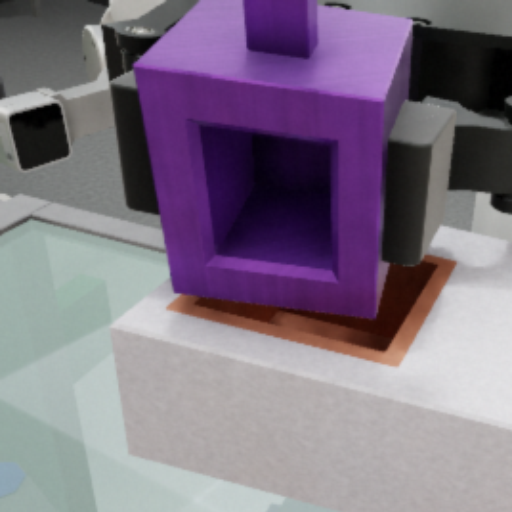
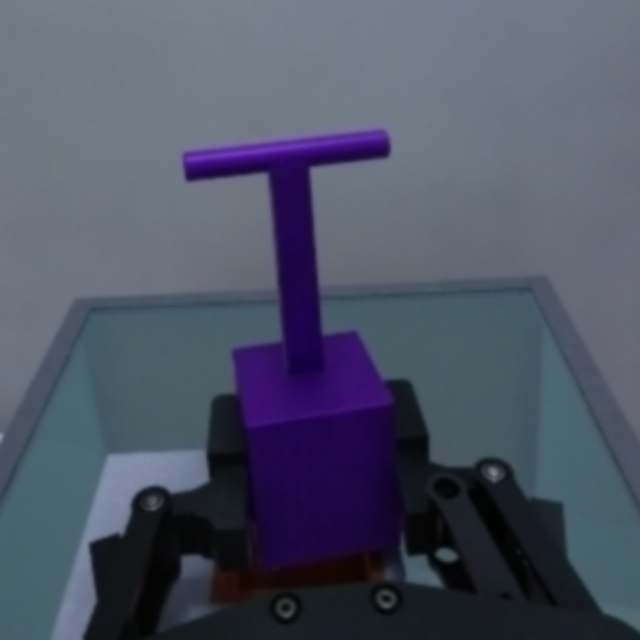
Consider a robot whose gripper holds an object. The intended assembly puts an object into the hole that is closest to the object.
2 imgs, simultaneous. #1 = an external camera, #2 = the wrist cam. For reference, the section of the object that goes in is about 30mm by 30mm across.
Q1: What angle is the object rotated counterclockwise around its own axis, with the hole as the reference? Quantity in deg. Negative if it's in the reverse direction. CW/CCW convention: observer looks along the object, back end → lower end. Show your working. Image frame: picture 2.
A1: Across its lower end, its midline runs from (251, 519) to (381, 496)
Matched to the hole, that would run from (251, 510) to (384, 504)
So it's rolled about 10° counterclockwise
Answer: +10
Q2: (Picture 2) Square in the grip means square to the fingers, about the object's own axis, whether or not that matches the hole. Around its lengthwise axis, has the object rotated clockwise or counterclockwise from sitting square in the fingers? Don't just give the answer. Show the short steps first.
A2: Across its lower end, its midline runs from (251, 519) to (381, 496)
Square in the fingers, that would run from (251, 513) to (383, 501)
So it's rolled about 7° counterclockwise
Answer: counterclockwise
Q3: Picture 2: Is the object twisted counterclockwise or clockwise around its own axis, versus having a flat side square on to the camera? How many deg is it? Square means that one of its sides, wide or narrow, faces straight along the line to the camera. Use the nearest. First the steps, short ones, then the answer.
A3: Across its lower end, its midline runs from (251, 519) to (381, 496)
Square to the camera, that would run from (251, 512) to (383, 502)
So it's rolled about 8° counterclockwise
Answer: 8° counterclockwise
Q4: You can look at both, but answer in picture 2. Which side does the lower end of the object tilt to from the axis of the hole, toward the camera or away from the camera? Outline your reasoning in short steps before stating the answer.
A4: If it were straight, the object would be seen about 43° from end-on
It's seen about 50° from end-on
Its back end leans 50 - 43 = 7° away from the camera, so its lower end points toward the camera
Answer: toward
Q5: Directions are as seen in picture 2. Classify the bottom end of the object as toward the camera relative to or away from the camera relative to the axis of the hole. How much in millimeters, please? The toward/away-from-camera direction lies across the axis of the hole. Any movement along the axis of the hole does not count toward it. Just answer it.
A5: 0.1 mm away
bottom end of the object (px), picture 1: (298, 251)
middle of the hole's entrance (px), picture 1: (326, 282)
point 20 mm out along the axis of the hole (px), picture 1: (330, 167)
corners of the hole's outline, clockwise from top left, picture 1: (192, 304), (278, 226), (438, 264), (385, 352)
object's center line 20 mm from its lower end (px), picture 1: (293, 136)
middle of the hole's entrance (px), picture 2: (297, 525)
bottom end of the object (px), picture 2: (317, 507)
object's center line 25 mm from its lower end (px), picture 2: (309, 409)
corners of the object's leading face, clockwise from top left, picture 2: (244, 474), (364, 454), (402, 546), (259, 572)
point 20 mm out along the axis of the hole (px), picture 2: (290, 456)
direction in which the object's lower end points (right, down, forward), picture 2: [0.08, 0.97, 0.23]
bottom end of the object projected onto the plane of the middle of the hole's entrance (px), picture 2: (318, 523)
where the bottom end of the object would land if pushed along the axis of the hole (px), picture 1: (297, 276)
